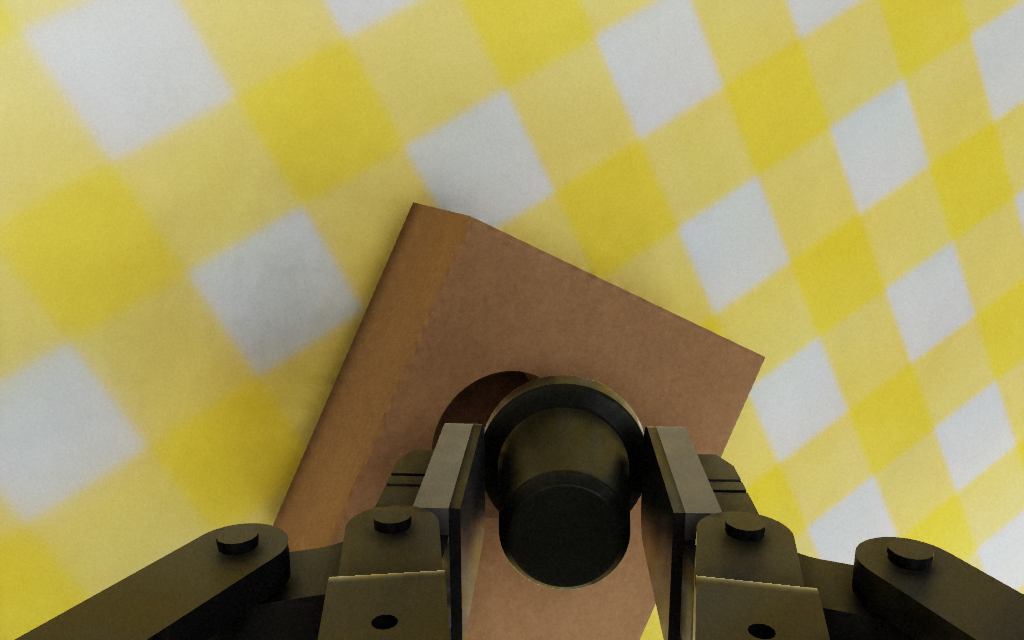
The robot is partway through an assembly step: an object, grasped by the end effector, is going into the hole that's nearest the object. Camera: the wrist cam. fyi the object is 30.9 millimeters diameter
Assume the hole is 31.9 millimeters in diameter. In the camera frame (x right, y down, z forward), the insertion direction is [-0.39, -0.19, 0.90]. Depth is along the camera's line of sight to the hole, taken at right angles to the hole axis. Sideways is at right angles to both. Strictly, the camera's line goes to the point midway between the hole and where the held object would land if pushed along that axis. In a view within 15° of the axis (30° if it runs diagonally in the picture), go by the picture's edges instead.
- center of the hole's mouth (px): (505, 445)
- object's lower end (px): (563, 450)
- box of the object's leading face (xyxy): [482, 373, 645, 524]
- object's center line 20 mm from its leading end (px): (564, 497)
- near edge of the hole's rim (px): (449, 403)
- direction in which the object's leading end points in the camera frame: [0.05, -0.25, 0.97]
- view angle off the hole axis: 30°
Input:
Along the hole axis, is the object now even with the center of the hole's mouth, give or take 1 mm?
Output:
no
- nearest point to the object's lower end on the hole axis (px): (543, 477)
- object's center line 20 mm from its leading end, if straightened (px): (616, 489)
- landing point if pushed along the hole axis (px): (523, 421)
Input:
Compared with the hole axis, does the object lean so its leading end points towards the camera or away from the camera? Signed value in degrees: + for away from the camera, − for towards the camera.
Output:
+19
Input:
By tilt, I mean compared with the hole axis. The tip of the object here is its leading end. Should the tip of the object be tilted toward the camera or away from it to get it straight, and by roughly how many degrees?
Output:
Toward the camera, 19°
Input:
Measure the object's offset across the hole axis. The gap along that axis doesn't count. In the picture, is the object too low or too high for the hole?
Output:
It's too high in the picture.
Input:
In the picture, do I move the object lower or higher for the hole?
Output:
Move it lower in the picture.
